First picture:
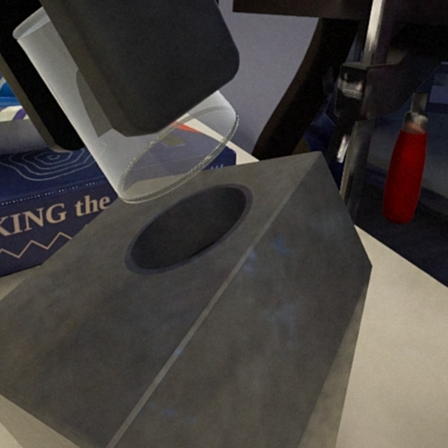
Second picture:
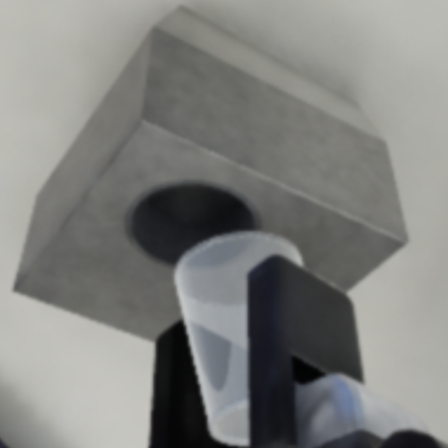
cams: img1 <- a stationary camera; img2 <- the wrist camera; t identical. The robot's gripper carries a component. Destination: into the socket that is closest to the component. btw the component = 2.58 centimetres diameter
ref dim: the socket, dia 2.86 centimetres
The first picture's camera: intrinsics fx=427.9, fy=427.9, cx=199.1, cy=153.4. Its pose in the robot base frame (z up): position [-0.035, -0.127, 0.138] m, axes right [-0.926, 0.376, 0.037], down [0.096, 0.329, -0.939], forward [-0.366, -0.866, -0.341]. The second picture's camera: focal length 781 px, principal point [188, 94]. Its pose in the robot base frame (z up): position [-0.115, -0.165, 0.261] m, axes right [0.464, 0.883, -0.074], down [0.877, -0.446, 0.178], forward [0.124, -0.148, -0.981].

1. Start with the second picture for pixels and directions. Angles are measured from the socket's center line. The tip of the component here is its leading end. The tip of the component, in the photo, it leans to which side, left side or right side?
left
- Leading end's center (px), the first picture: [177, 152]
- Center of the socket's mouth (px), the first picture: [187, 224]
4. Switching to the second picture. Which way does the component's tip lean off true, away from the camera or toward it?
Toward
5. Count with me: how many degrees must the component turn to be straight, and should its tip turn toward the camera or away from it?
5 degrees, away from the camera.
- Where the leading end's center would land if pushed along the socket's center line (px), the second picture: [237, 200]
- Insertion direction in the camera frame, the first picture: [0.46, 0.84, 0.28]
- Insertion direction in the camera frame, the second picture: [0.04, -0.64, 0.77]
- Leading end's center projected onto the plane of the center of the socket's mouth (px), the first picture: [222, 234]
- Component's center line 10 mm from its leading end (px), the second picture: [245, 313]
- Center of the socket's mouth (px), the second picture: [193, 227]
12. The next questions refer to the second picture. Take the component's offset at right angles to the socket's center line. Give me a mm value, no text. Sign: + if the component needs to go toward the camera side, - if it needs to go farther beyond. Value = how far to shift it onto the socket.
-9.4
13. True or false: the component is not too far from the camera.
True
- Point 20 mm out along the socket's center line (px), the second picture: [189, 301]
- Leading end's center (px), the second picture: [238, 269]
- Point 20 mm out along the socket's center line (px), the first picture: [142, 147]
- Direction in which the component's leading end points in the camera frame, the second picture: [-0.09, -0.70, 0.71]
